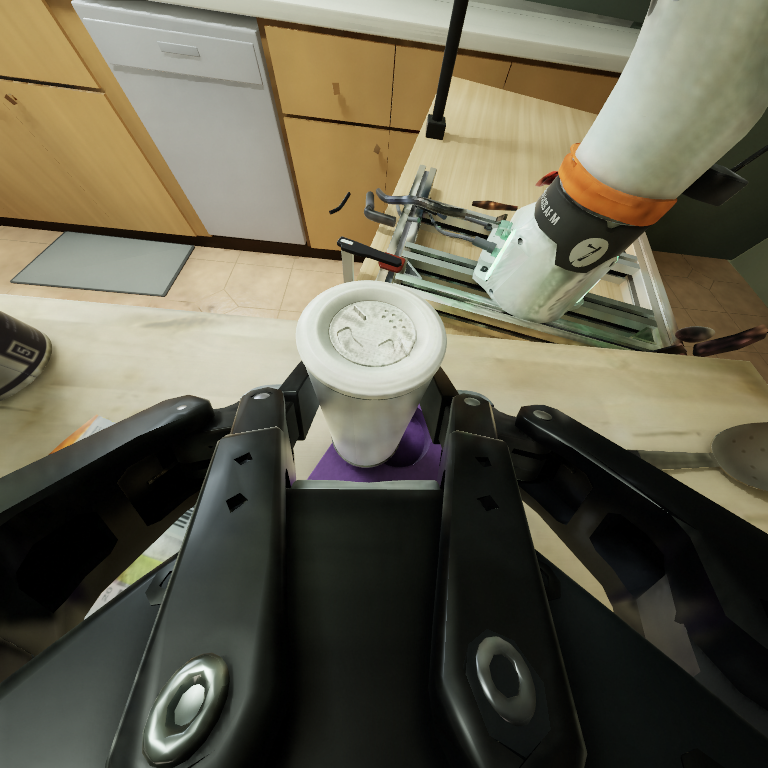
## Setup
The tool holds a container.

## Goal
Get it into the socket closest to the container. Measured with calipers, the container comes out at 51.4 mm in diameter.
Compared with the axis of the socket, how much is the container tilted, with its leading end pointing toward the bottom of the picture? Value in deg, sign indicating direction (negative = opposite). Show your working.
Leading end at [366, 431]
50 mm back along its center line: [368, 403]
If it were straight, that would be at [368, 410]
The difference has a component of 7.0 px toward the top of the picture
At about 1.72 px/mm, that's 7.0 / 1.72 = 4.1 mm
Its upper end leans asin(4.1 / 50) = 5° that way, so its leading end points toward the bottom of the picture
So: 5
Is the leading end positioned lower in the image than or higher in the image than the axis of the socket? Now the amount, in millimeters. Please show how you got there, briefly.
Leading end at [366, 431], socket at [398, 431]
Gap along the axis ≈ 4.6 mm
Pushed straight in, it lands at [366, 433]
Its miss has a component of 2.2 px toward the bottom of the picture
Scale that way ≈ 1.3 px/mm
Offset = 2.2 / 1.3 = 1.7 mm
So: Lower, 1.7 mm
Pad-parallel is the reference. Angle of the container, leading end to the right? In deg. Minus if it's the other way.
-1
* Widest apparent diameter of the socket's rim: 69 px
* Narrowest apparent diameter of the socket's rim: 65 px
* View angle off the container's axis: 18 degrees
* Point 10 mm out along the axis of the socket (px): [400, 428]
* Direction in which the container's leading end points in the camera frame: [-0.09, 0.50, 0.86]
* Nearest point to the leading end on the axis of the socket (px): [399, 430]
